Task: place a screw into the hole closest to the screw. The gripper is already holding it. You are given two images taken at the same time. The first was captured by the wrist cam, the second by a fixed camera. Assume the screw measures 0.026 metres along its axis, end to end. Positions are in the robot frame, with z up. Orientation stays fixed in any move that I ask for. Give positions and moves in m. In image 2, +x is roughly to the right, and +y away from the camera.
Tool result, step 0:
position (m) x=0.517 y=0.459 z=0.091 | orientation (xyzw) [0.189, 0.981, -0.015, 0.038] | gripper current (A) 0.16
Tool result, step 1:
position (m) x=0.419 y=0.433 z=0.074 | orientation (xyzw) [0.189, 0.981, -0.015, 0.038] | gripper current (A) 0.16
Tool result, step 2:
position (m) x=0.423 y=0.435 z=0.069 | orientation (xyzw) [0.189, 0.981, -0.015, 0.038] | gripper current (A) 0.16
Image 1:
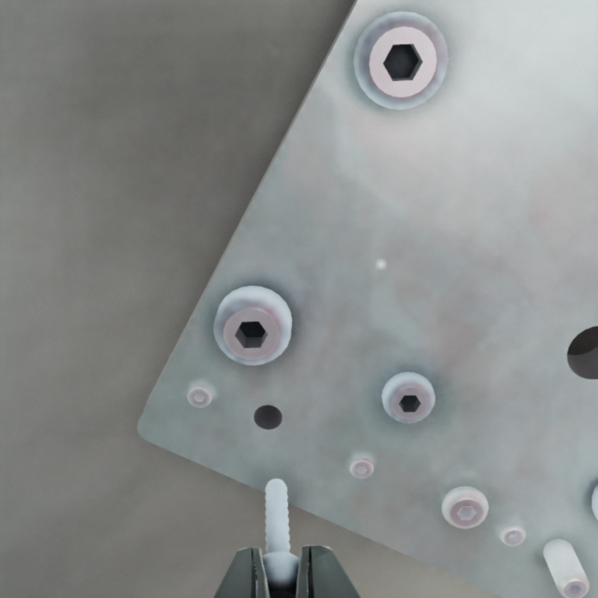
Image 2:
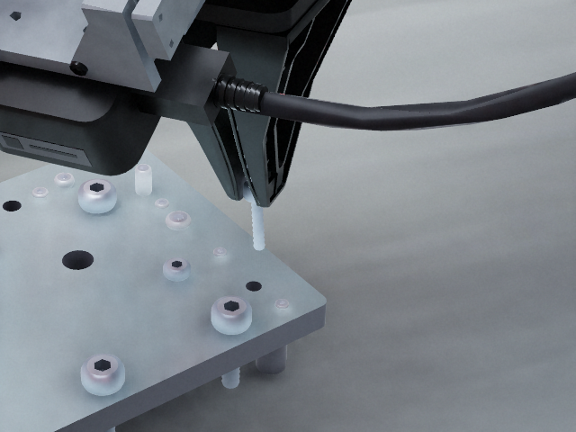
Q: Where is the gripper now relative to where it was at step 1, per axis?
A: x=0.004 y=0.002 z=-0.005

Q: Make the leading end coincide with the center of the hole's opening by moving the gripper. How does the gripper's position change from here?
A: x=-0.001 y=-0.008 z=-0.009

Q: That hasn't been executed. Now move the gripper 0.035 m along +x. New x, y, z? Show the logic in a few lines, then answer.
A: Now at x=0.423 y=0.435 z=0.069
Move by x=0.035 y=0.000 z=0.000
x: 0.423 + 0.035 = 0.458
y: 0.435 + 0.000 = 0.435
z: 0.069 + 0.000 = 0.069
Answer: x=0.458 y=0.435 z=0.069
